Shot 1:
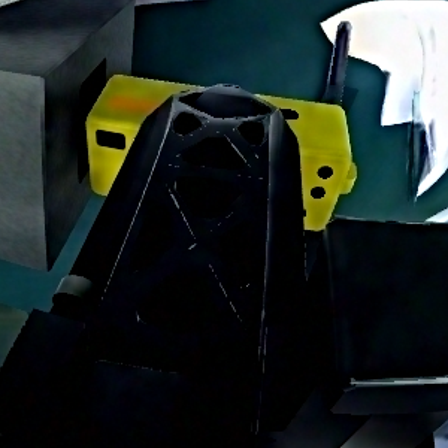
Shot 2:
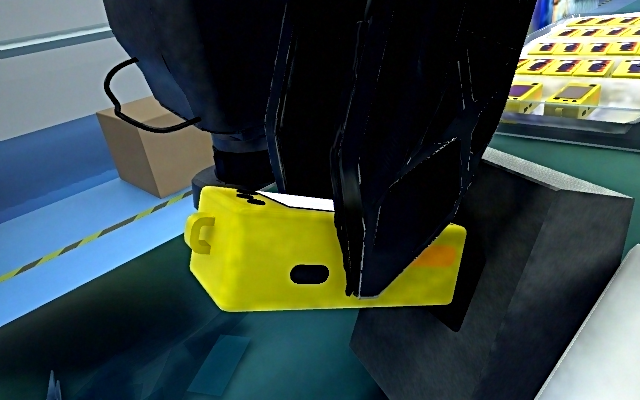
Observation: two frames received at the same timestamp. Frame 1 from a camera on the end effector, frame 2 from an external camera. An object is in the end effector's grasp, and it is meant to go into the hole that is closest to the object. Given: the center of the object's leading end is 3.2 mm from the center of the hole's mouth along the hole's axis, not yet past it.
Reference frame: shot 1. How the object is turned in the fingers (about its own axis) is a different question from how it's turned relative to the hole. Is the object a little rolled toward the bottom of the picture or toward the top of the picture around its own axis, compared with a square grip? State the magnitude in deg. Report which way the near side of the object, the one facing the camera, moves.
7° down

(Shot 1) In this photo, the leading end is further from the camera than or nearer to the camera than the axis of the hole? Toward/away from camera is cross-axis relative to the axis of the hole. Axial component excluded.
nearer

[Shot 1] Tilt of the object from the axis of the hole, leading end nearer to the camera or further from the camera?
further

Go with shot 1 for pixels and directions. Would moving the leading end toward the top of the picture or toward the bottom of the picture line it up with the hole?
up

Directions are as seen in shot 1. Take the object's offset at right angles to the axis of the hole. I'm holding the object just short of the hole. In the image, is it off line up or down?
down

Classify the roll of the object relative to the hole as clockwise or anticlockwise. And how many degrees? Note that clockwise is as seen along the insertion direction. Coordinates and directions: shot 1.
11° anticlockwise

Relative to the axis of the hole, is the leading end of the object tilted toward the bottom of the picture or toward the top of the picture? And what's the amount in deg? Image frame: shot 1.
1° up
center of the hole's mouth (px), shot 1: (93, 119)
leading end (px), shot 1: (99, 133)
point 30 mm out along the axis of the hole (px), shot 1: (205, 137)
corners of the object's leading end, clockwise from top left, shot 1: (110, 72), (113, 146), (89, 194), (82, 117)
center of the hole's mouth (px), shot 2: (434, 269)
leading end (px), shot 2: (427, 253)
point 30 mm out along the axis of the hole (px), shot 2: (343, 271)
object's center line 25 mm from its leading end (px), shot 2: (352, 249)
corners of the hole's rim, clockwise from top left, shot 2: (415, 210), (488, 255), (456, 337), (393, 280)
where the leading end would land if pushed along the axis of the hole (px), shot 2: (436, 253)
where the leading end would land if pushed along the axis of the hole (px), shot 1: (87, 131)
